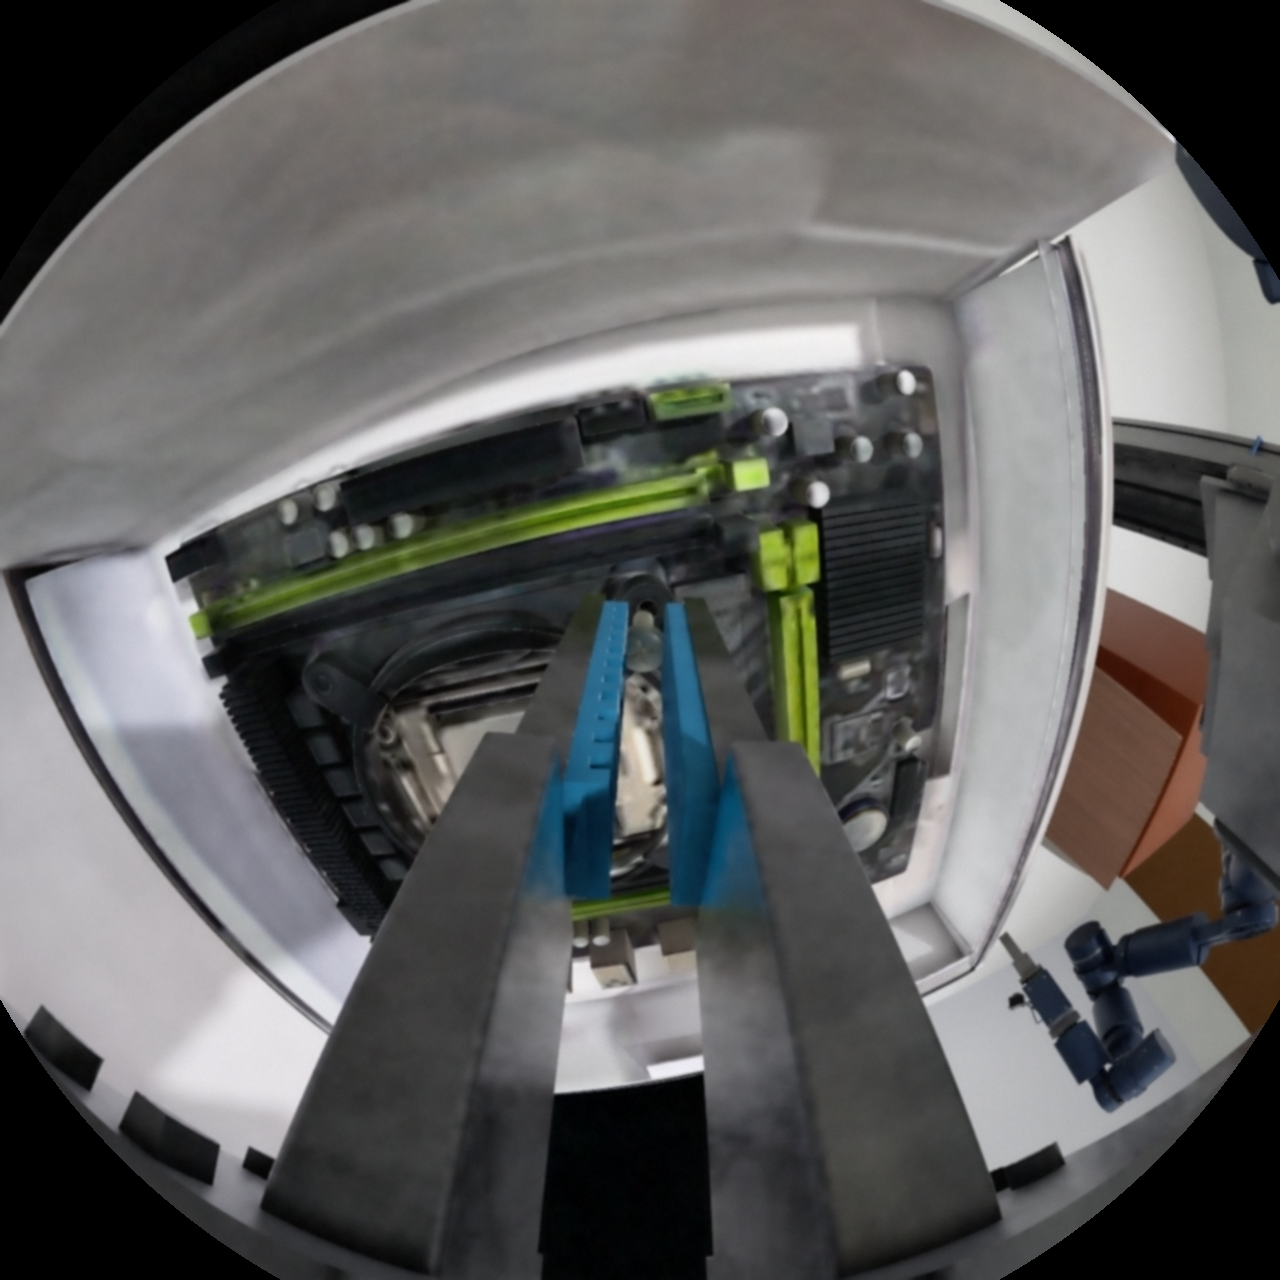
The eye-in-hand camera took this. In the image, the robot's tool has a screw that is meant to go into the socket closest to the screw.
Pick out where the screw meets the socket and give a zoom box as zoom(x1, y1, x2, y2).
zoom(600, 570, 700, 670)
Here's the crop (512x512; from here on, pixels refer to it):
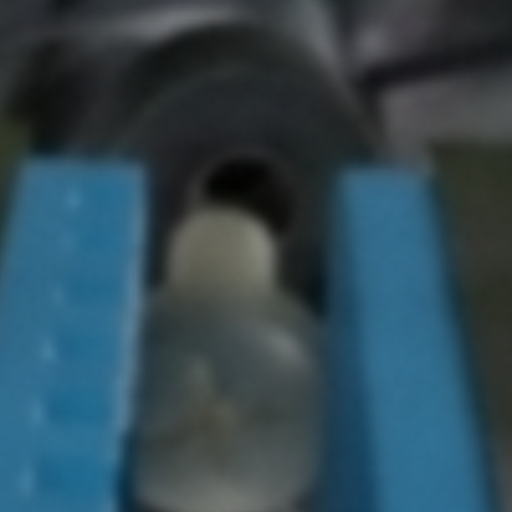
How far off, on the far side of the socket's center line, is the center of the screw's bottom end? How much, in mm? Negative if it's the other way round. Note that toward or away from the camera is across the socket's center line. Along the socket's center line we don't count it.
-0.5
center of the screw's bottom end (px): (221, 252)
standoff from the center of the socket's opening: 5.8 mm
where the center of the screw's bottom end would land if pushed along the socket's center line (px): (205, 204)
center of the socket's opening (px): (245, 203)
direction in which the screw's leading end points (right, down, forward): [0.02, -0.41, 0.91]
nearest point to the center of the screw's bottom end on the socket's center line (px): (263, 251)
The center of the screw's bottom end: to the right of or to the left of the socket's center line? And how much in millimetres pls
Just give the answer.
left, 1.5 mm
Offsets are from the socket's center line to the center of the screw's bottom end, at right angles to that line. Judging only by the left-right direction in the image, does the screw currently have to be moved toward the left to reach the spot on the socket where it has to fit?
No
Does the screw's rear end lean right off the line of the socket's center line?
no
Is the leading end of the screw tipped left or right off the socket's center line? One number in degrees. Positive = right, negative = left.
7
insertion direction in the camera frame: [-0.10, -0.38, 0.92]
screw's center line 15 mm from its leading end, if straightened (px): (270, 405)
